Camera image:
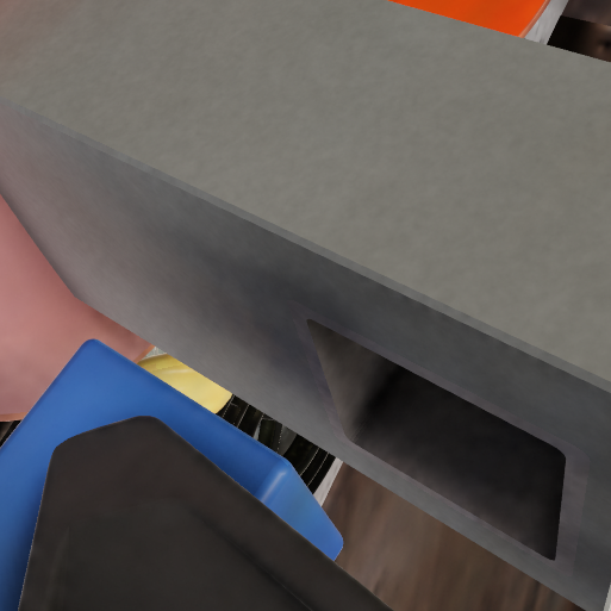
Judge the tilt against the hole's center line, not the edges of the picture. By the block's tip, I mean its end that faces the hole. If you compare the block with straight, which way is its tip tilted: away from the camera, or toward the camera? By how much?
Toward the camera, 4.7 degrees

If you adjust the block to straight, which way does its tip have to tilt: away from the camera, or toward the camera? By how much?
Away from the camera, 4.7 degrees

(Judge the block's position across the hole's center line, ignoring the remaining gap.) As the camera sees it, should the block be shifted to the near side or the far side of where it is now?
the far side

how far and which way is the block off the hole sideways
20 mm left

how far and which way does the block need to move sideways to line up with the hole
20 mm right

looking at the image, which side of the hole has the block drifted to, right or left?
left

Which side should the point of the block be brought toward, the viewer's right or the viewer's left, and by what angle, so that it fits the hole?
The viewer's right, 2.2°
